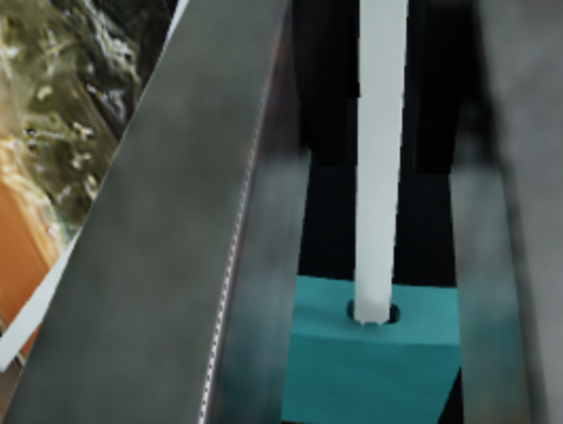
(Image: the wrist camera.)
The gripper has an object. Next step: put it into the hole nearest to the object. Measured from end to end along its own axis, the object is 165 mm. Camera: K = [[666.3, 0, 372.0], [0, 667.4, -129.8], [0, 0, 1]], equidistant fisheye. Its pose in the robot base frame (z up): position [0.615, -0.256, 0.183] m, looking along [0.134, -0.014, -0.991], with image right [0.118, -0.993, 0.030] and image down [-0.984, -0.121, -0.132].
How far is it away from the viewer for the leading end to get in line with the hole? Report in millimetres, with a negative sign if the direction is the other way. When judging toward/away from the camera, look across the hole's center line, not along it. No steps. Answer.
4

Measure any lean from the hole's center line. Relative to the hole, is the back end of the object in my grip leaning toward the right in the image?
No

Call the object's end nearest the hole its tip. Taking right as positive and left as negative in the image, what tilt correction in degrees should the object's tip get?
-7°

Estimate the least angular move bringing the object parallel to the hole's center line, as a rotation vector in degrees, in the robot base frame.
[2, -1, -6]

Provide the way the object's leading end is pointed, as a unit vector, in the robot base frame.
[-0.93, -0.12, -0.35]

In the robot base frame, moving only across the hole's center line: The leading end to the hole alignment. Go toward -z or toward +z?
-z

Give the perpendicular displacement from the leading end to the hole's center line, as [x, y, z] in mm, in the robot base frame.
[1.4, -0.4, -3.6]
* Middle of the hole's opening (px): [373, 311]
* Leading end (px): [371, 323]
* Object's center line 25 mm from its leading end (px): [371, 239]
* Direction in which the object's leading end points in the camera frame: [0.00, 0.97, 0.23]
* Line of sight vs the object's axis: 38 degrees
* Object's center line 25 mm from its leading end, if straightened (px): [388, 241]
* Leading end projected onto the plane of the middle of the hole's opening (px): [370, 325]
